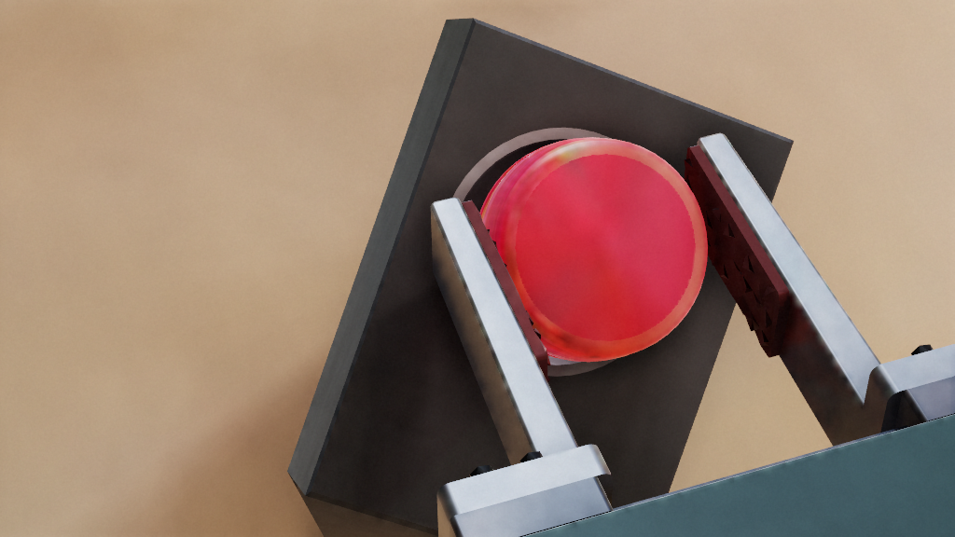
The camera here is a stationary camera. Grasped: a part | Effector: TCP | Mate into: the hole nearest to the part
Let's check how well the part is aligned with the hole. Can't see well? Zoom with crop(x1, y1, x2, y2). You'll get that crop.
crop(320, 20, 800, 500)
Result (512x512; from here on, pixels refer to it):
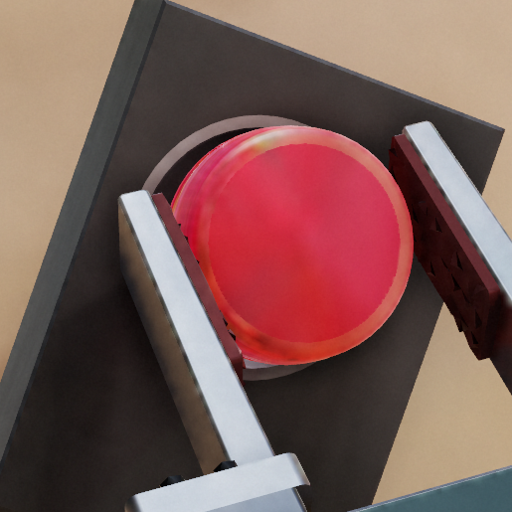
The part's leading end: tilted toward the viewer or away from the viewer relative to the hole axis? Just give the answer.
Away
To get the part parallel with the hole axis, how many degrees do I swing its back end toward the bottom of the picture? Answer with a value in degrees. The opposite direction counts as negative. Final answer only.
7
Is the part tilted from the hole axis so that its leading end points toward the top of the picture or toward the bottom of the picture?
Down
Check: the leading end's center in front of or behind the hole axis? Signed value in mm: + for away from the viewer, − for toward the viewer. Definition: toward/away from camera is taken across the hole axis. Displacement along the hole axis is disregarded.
2.4
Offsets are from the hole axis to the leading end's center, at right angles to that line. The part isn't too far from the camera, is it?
Yes, it is.
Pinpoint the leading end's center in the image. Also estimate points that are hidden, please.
(278, 246)
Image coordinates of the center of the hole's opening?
(256, 248)
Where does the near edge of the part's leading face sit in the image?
(168, 209)
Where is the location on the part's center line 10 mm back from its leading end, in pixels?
(293, 244)
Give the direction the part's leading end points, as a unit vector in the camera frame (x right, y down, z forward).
[-0.21, 0.02, 0.98]
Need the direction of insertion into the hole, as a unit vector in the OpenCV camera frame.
[-0.24, -0.11, 0.96]
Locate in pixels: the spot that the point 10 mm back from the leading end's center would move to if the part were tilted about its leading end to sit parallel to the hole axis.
(295, 252)
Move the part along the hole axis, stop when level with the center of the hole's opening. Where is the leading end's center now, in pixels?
(272, 244)
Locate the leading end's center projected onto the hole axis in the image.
(262, 250)
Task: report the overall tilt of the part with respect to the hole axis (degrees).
8
